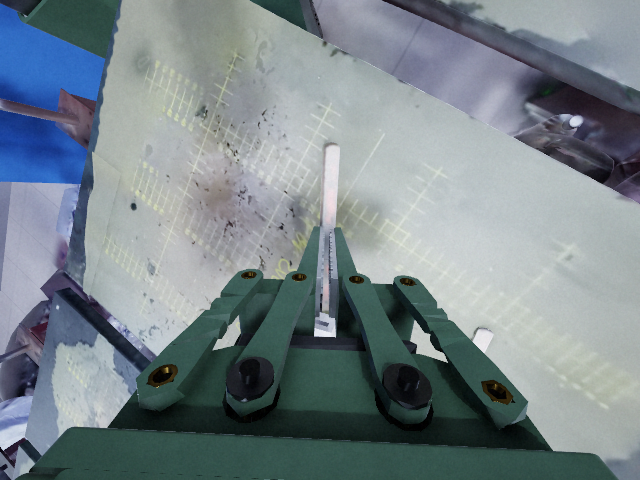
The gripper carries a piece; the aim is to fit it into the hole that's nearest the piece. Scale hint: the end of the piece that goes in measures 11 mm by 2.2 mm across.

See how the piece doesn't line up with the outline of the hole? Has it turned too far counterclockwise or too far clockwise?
counterclockwise
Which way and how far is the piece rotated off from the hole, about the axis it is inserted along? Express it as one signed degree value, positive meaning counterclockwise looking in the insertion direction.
+17°
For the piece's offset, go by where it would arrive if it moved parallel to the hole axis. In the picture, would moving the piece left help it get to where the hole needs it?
Yes
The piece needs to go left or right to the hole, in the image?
Left
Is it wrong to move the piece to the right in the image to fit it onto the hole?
Yes
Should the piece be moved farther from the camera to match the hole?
Yes
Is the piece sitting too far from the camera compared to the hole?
No
